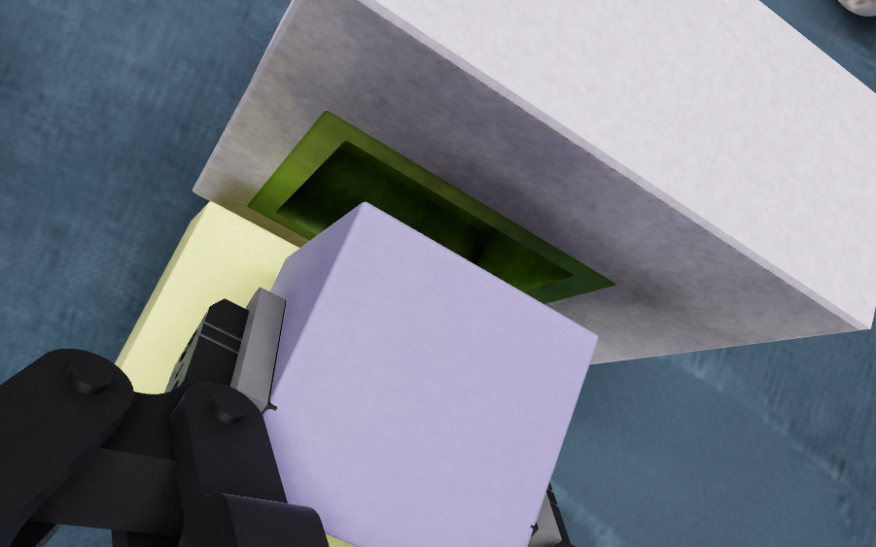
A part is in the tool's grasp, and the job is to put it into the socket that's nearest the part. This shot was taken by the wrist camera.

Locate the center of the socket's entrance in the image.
[411, 241]

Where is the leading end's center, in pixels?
[428, 292]

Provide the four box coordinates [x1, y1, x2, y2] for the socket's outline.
[275, 139, 574, 311]

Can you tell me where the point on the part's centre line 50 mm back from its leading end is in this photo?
[327, 534]

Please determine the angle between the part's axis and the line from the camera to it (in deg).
72°

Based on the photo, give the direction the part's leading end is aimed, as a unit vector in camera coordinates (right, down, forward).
[0.37, -0.88, 0.30]

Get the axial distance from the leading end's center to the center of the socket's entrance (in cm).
1.7 cm

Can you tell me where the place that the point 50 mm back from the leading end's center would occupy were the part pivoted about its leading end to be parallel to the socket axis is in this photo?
[329, 534]

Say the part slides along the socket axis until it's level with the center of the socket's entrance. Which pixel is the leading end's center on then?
[457, 222]

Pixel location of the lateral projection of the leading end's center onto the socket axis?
[384, 304]

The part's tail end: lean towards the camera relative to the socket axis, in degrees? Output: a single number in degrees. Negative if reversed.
-1

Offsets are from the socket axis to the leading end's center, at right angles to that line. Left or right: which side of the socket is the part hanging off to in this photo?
right

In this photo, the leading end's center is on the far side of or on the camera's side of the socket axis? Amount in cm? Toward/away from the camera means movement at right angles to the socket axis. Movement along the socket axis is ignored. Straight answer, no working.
camera's side, 2.0 cm

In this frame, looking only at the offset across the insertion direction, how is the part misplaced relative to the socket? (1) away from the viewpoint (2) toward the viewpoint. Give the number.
2

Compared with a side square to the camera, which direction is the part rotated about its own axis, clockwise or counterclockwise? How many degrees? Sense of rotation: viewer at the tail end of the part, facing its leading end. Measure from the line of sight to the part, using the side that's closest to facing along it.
clockwise, 19°
